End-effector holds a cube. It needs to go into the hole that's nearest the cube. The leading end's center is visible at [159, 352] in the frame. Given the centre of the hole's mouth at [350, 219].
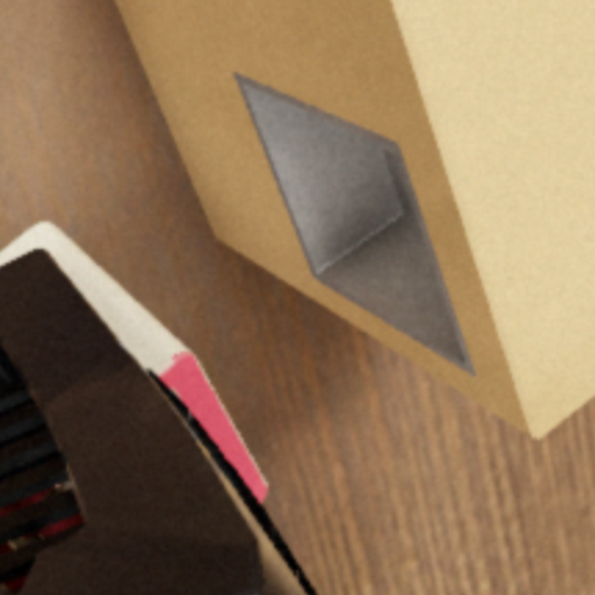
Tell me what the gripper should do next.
Tilt the cube's tail end 5.4 degrees toward the top of the picture and 4.6 degrees nearer to the camera, pivoting on its leading end. Roll it 12.4 degrees anticlockwise, as seen from its tail end. Then slide it straight in.
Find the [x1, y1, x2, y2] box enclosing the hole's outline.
[241, 82, 466, 365]
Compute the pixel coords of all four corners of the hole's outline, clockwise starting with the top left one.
[241, 82], [393, 149], [466, 365], [316, 274]
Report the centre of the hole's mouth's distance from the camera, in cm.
18.0 cm
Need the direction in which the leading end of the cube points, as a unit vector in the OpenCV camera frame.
[0.76, -0.61, 0.24]
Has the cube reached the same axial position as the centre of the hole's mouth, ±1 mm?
no
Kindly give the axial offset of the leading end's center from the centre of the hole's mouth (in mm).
29.5 mm
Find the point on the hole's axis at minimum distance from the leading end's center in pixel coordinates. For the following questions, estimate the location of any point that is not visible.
[158, 351]
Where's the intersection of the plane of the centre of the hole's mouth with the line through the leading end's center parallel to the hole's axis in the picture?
[351, 220]
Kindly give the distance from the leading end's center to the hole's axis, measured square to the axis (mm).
0.2 mm
